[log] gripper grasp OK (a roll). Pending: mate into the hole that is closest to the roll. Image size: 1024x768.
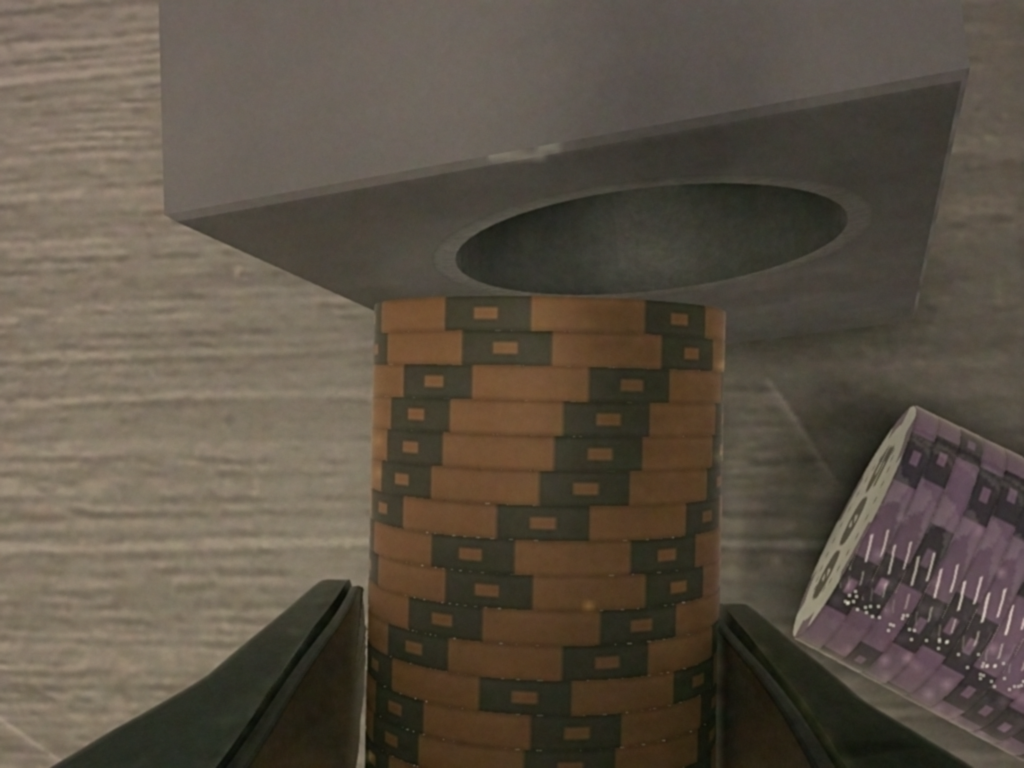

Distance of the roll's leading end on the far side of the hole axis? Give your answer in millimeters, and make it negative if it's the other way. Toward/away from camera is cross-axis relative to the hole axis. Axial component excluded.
1.7
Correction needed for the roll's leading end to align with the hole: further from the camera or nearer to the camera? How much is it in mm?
nearer, 1.7 mm
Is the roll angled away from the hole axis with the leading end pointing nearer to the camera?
yes
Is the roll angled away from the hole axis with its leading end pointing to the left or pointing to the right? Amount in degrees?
right, 6.3 degrees
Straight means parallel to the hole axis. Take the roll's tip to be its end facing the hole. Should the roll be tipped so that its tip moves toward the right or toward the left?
Its tip should move toward the left.
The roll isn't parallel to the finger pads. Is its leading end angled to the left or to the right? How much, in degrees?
right, 1.0 degrees
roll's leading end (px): (549, 309)
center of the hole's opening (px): (647, 248)
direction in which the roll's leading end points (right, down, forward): [0.02, -1.00, 0.00]
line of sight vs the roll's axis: 86.1 degrees
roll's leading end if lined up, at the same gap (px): (652, 296)
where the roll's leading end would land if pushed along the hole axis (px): (545, 262)
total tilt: 10.3 degrees
